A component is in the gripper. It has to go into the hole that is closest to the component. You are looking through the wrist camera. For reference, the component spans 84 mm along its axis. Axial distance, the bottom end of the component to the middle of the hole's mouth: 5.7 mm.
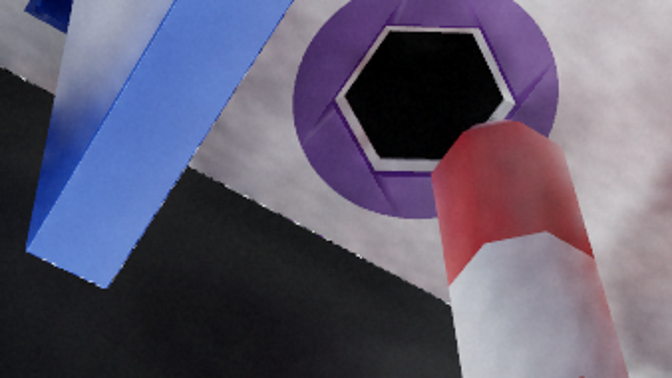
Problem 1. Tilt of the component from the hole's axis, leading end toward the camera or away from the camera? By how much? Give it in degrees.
1 degree toward

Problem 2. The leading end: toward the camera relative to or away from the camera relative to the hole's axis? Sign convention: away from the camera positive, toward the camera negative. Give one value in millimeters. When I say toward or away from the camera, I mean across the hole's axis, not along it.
5

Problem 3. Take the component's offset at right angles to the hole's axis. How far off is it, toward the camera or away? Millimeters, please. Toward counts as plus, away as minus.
-5 mm

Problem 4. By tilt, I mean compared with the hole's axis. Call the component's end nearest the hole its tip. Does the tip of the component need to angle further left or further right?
Further left

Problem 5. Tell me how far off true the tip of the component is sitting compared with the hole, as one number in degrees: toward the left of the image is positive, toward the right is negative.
-2°
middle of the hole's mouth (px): (425, 103)
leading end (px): (491, 145)
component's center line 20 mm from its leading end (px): (511, 235)
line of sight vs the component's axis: 31 degrees
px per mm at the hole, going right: 8.1
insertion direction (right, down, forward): [-0.07, -0.63, 0.78]
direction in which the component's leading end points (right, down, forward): [-0.04, -0.65, 0.76]
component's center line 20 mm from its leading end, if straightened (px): (515, 231)
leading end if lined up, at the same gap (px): (430, 125)
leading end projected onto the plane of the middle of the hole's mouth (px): (485, 122)
